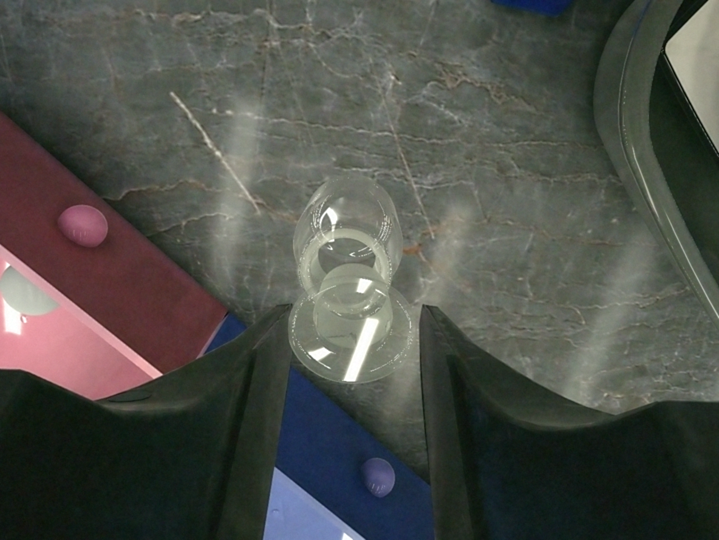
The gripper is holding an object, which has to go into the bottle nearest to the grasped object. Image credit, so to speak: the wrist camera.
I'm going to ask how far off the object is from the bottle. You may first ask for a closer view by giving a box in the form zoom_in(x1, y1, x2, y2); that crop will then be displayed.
zoom_in(260, 200, 420, 360)
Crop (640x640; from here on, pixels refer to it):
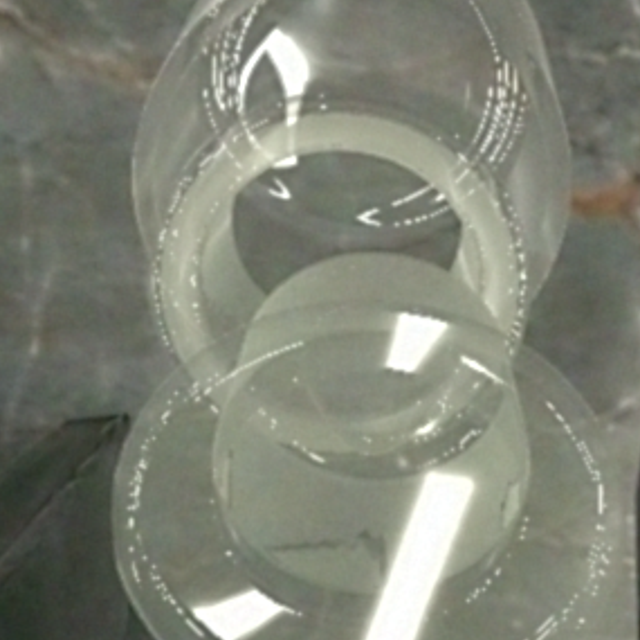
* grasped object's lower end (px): (374,370)
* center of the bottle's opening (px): (340,286)
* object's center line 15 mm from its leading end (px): (370,474)
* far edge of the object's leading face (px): (363,481)
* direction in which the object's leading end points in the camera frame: [0.01, -0.49, 0.87]
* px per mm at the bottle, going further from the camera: 10.7
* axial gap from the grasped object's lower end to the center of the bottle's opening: 11 mm
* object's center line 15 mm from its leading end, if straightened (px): (370,444)
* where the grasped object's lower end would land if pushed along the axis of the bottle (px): (377,323)
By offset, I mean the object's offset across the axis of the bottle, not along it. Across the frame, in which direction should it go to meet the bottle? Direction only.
left
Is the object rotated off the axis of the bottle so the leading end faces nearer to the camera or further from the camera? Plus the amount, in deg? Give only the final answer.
10 degrees nearer
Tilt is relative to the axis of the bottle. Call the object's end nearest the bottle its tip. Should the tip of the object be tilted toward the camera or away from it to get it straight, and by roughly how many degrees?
Away from the camera, 10°
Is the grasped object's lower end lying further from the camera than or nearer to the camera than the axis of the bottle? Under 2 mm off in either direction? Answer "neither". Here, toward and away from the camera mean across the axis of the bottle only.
further
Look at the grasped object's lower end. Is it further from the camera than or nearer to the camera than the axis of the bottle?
further
